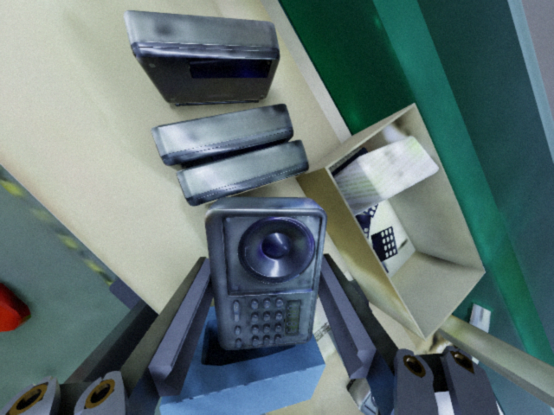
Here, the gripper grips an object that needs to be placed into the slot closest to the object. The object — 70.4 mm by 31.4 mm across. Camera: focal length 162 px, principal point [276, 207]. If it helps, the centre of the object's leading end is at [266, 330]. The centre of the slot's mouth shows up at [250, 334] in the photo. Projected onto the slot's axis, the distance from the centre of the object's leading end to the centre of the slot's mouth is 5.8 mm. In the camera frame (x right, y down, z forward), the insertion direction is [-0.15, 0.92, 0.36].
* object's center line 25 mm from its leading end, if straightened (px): [270, 309]

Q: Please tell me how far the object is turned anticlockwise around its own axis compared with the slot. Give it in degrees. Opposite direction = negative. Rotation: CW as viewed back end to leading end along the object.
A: -9

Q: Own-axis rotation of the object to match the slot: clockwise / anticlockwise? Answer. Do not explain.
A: anticlockwise

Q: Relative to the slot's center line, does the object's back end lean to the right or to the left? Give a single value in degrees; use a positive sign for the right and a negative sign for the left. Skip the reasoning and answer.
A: -7

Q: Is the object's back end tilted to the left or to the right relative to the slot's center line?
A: left
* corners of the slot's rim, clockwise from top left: [206, 320], [286, 309], [297, 349], [198, 370]

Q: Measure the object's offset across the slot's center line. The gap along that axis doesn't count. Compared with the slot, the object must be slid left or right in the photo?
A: Left

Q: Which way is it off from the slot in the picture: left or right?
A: Right

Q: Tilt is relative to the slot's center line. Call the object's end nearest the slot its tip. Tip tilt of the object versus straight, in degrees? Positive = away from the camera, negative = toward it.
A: -3°

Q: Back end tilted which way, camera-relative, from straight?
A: Away from the camera.
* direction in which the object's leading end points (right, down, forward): [-0.03, 0.95, 0.30]
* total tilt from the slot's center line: 8°
